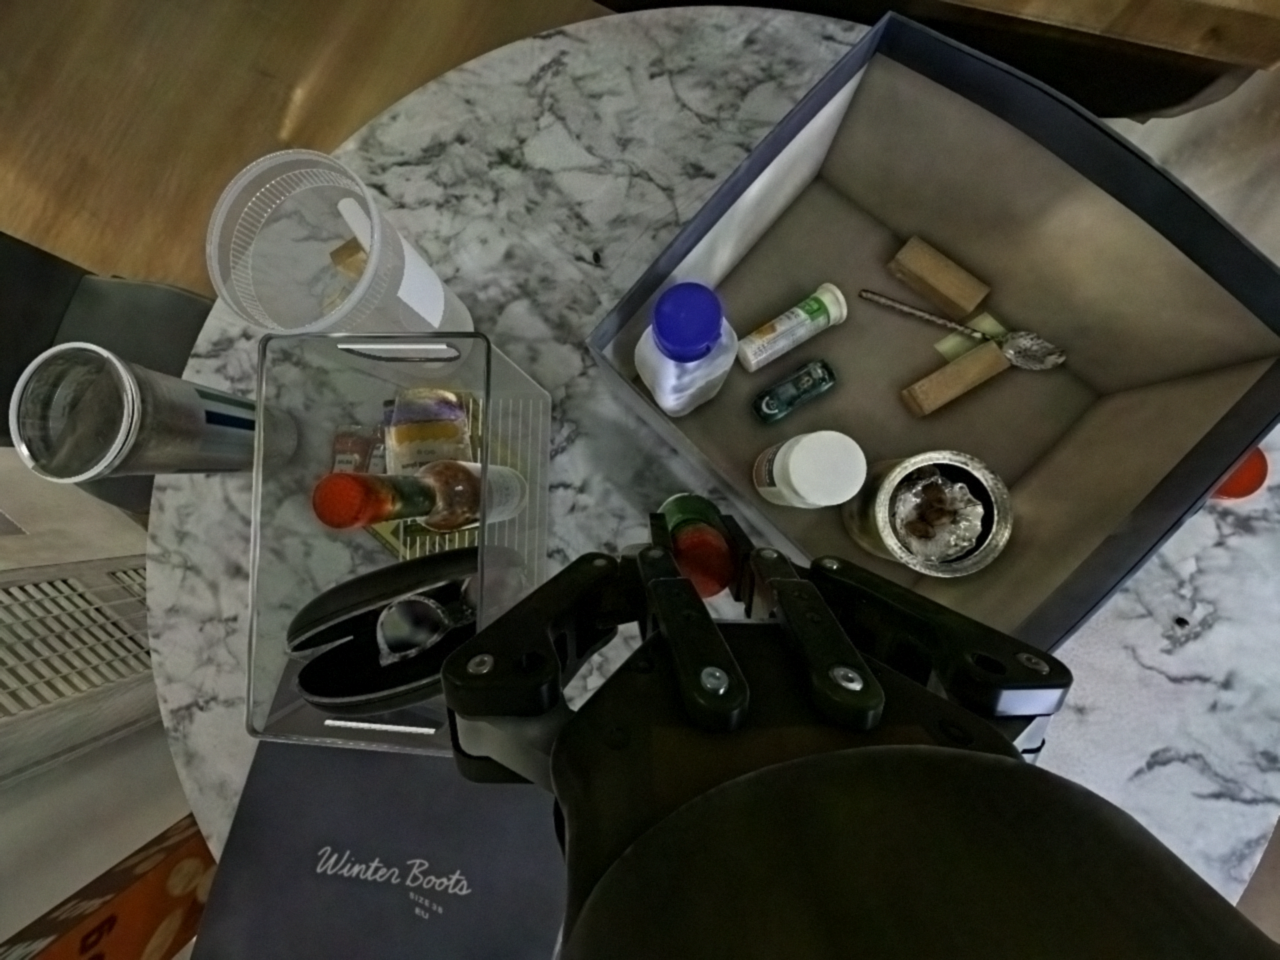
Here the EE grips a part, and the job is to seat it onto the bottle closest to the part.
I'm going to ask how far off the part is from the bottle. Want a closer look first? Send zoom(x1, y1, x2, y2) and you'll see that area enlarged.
zoom(630, 490, 750, 610)
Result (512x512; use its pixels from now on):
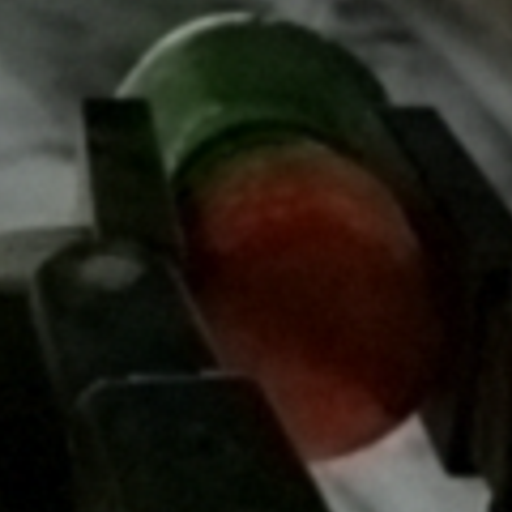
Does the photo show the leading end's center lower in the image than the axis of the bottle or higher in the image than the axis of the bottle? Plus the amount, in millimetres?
0 mm
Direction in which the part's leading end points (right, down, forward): [-0.04, -0.30, 0.95]
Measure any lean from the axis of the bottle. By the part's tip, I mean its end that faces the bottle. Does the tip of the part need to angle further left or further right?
Further right
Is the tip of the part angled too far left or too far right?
Too far left
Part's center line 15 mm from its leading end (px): (309, 345)
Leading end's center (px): (278, 263)
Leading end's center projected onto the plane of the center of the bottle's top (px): (274, 251)
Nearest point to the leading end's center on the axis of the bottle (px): (281, 263)
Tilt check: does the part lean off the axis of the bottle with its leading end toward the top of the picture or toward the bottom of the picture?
Up
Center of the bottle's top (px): (277, 251)
